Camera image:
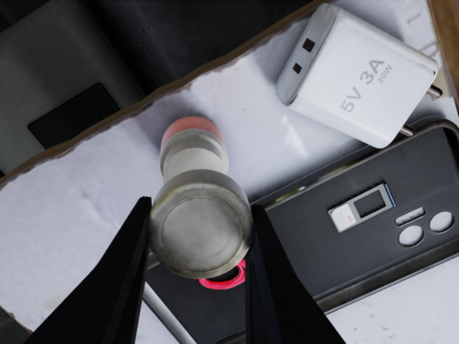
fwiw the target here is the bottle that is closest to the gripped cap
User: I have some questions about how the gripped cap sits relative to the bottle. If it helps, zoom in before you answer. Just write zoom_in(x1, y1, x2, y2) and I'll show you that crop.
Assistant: zoom_in(70, 60, 270, 260)
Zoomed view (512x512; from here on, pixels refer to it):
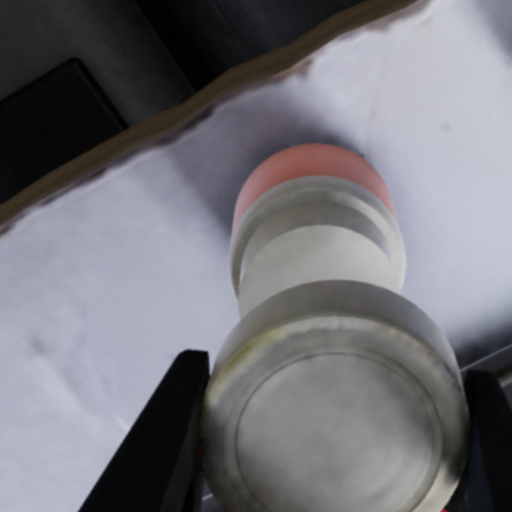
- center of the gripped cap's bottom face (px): (335, 399)
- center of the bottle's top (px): (320, 301)
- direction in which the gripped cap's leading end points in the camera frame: [-0.04, -0.35, 0.94]
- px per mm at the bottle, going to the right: 6.8
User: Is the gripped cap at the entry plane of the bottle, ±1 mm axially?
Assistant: no
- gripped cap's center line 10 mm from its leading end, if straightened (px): (338, 446)
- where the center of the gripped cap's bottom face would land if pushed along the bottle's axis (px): (329, 295)
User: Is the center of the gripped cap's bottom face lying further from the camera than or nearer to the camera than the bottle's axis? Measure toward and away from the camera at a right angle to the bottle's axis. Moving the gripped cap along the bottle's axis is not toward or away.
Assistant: nearer
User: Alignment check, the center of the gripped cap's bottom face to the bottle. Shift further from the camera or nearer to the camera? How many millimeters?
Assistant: further, 1 mm
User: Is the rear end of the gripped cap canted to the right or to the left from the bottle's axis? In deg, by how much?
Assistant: left, 3 degrees
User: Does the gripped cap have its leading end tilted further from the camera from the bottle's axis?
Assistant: yes
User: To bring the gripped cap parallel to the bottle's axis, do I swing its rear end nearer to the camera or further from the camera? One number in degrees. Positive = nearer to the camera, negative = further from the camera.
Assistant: -6
